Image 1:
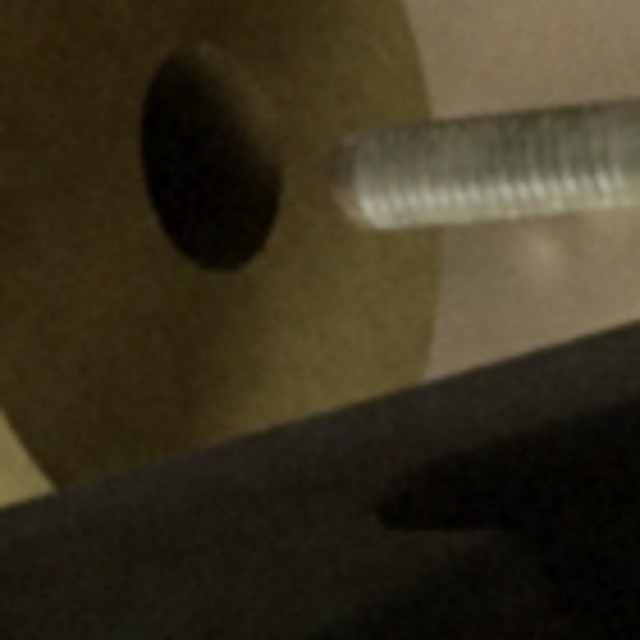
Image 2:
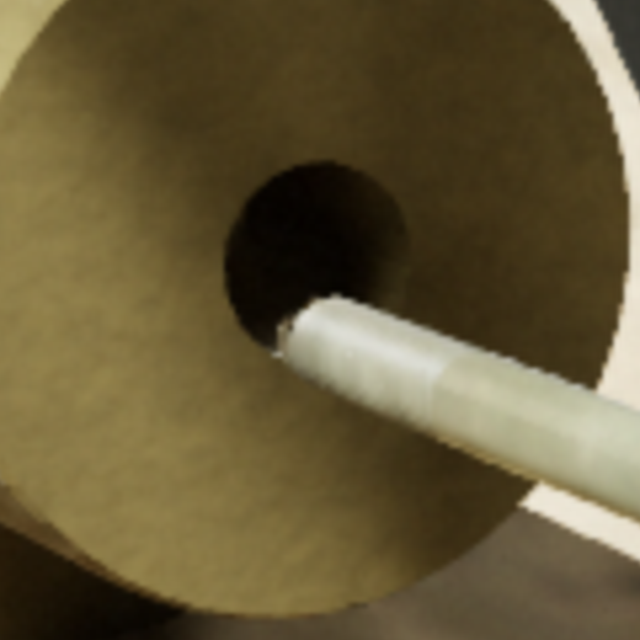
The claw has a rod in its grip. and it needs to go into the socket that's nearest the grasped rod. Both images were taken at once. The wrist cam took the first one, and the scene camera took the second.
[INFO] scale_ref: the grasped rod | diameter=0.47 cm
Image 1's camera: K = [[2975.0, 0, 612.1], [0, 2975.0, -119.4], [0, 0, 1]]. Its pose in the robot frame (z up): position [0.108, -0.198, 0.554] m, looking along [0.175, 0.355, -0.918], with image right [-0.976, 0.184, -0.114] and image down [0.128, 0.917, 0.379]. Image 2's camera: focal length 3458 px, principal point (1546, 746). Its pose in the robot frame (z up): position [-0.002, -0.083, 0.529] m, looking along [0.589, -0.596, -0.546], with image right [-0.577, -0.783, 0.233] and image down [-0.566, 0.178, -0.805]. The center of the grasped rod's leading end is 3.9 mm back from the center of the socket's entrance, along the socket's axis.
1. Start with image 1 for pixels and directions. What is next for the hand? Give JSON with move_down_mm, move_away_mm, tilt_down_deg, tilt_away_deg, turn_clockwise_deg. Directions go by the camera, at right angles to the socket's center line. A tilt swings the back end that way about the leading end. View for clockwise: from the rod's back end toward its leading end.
{"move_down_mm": -2.0, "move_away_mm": -3.4, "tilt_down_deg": -3, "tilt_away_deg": 0, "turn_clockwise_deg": 0}

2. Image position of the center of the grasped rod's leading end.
(334, 182)

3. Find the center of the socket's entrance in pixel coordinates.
(213, 157)

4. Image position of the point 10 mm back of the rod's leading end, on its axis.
(522, 163)

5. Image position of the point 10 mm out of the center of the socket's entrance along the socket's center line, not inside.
(397, 125)

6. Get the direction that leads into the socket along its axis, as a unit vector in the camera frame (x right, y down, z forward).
[-0.86, 0.18, 0.48]

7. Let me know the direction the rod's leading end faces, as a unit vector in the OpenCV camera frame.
[-0.86, 0.13, 0.49]

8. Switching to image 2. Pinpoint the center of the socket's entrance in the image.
(319, 263)

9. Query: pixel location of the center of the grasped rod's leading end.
(305, 333)

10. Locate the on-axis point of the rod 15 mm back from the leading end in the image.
(463, 396)

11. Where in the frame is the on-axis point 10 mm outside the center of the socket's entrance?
(429, 304)

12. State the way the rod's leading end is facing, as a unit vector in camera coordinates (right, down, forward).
[-0.72, -0.27, 0.64]

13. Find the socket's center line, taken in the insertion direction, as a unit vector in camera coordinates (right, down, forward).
[-0.75, -0.29, 0.60]

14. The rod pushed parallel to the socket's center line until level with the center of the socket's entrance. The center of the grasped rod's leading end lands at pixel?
(264, 316)

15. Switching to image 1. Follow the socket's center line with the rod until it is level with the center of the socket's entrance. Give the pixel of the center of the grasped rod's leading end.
(264, 193)
